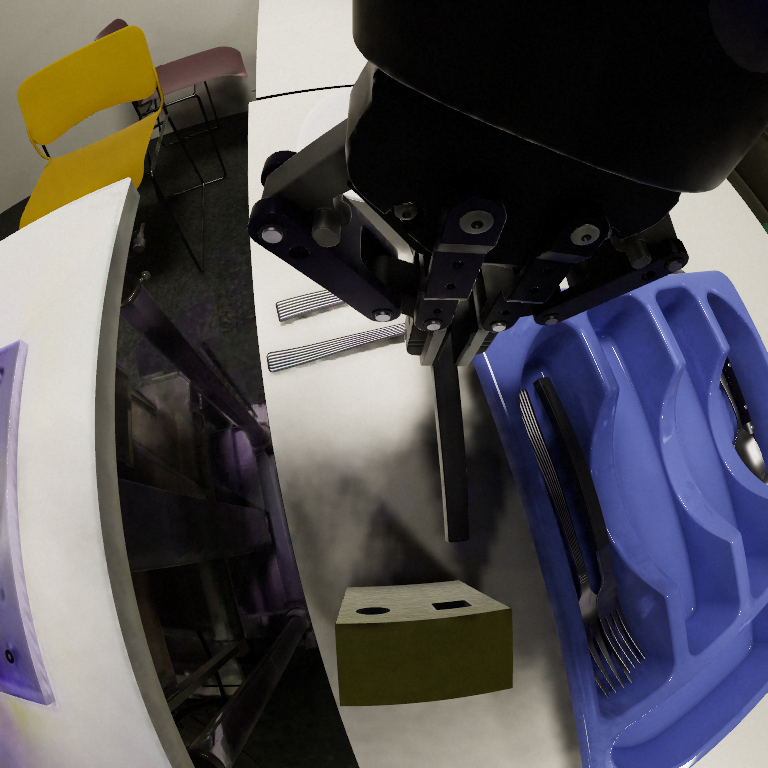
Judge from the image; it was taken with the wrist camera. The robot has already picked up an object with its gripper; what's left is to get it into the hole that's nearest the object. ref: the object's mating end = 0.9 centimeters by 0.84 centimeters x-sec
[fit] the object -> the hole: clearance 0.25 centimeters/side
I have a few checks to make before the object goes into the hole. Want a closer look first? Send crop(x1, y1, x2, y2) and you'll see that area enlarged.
crop(390, 480, 550, 640)
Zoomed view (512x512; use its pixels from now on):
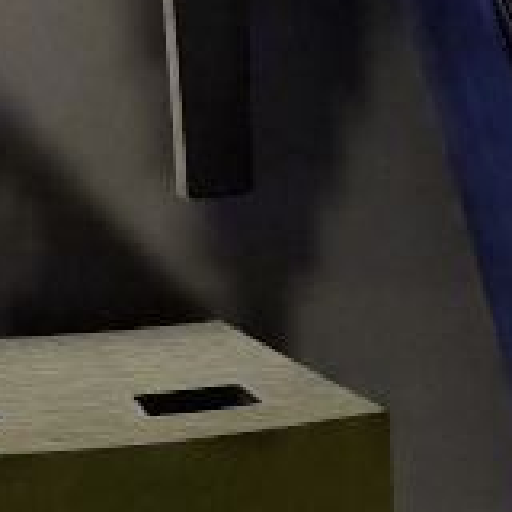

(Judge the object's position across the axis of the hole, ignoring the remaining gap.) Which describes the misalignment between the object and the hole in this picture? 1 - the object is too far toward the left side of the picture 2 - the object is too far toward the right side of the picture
2

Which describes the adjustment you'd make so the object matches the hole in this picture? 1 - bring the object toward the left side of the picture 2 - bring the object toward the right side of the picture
1

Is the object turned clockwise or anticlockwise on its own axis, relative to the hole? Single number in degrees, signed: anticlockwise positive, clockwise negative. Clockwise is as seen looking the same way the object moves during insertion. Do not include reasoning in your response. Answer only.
-2

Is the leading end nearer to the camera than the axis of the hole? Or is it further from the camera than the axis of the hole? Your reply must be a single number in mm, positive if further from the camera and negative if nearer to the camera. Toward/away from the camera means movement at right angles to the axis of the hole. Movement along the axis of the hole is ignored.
3.0

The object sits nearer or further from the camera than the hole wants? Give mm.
Further, 3.0 mm.

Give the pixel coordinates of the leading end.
(215, 196)

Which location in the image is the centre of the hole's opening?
(195, 400)

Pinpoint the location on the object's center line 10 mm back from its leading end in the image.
(210, 118)

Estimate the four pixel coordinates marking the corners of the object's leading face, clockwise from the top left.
(176, 196), (240, 191), (255, 194), (187, 200)

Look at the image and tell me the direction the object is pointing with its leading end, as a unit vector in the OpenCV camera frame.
[0.04, 0.94, -0.34]

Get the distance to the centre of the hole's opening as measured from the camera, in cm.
15.8 cm

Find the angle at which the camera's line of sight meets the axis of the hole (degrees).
77°

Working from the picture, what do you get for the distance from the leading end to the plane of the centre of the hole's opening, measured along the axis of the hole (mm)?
25.9 mm

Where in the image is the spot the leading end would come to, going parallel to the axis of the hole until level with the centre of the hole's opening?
(224, 392)

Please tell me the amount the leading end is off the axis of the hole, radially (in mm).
4.7 mm
